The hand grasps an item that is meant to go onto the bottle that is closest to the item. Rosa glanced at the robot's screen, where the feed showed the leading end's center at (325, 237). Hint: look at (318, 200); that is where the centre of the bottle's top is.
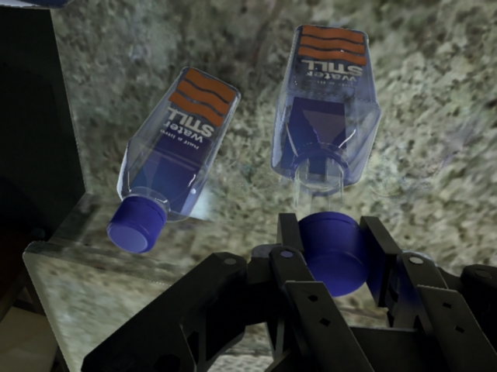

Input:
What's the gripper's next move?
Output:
Swing the item's back end 7.5° to the left, pivoting on its leading end. Shift the item 4.1 mm to the left. Then push it straight on.
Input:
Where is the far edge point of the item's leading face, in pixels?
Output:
(324, 259)
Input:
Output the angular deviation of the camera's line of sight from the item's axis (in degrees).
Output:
47.5
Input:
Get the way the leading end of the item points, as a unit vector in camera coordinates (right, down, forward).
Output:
[0.05, -0.63, 0.77]
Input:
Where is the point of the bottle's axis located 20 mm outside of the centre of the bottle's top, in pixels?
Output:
(316, 228)
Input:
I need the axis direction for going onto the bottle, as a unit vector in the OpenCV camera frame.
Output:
[0.17, -0.64, 0.75]
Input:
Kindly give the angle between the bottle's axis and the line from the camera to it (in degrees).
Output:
41.9
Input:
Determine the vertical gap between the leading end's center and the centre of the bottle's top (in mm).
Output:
25.1
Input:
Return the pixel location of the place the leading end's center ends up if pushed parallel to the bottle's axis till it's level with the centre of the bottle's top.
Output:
(326, 199)
